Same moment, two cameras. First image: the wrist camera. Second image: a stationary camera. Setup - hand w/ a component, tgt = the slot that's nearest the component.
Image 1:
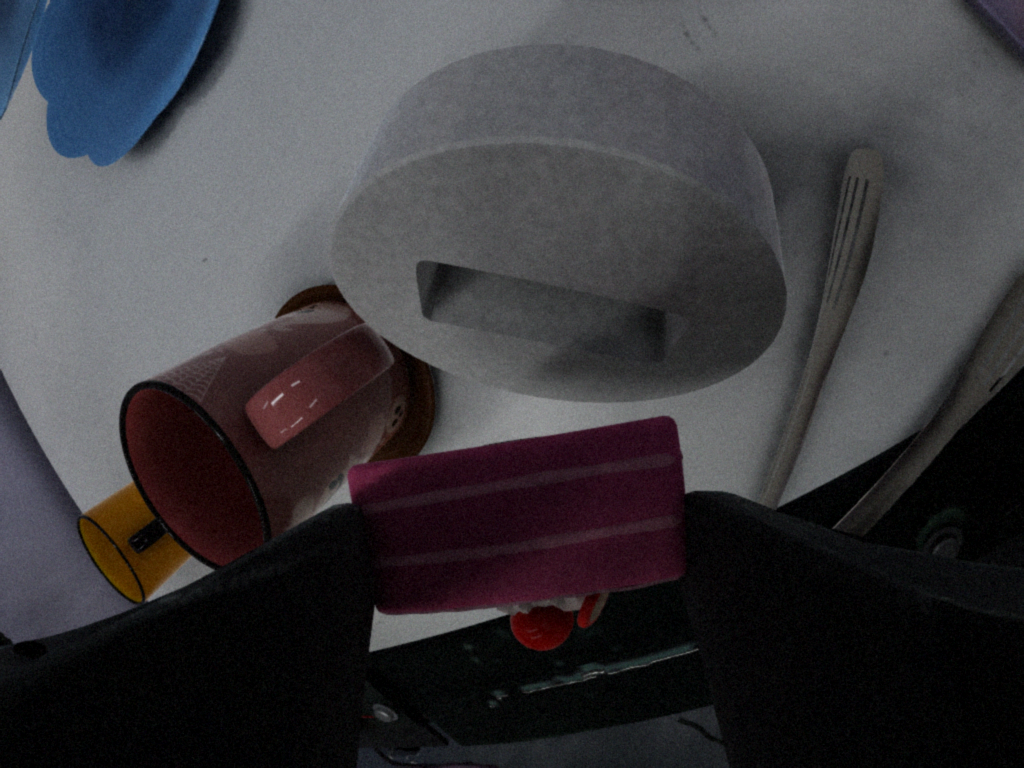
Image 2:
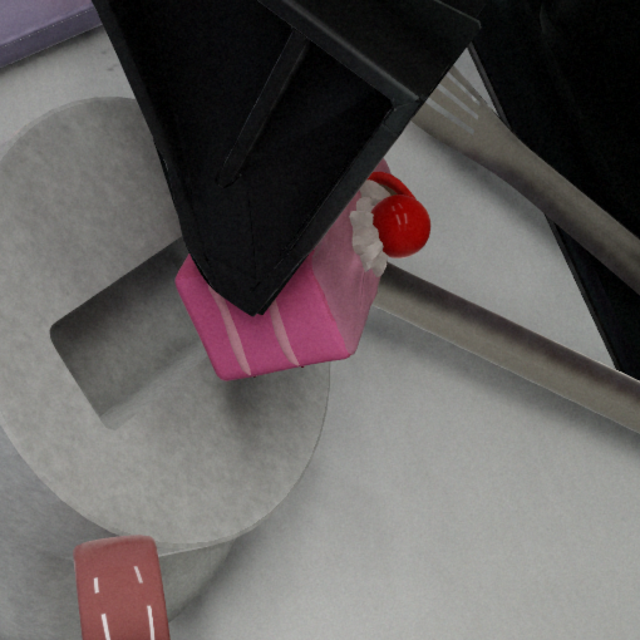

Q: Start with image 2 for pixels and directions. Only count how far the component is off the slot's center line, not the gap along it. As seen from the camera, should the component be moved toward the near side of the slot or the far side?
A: far

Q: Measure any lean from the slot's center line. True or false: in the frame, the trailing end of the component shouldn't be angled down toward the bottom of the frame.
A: True

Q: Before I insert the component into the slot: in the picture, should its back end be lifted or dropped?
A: Lifted

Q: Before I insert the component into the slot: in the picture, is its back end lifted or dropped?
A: Dropped

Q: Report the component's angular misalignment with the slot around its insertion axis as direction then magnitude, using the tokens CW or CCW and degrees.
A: CCW 10.1

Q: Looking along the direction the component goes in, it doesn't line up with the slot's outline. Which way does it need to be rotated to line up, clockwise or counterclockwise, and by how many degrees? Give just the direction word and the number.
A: clockwise 10.1

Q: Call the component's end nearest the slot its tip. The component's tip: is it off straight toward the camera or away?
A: Toward, by 21.0°.

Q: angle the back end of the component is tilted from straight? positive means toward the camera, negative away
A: -21.0°

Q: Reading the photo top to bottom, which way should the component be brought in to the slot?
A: Toward the bottom

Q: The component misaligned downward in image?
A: No

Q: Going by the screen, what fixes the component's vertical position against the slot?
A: Bring it lower
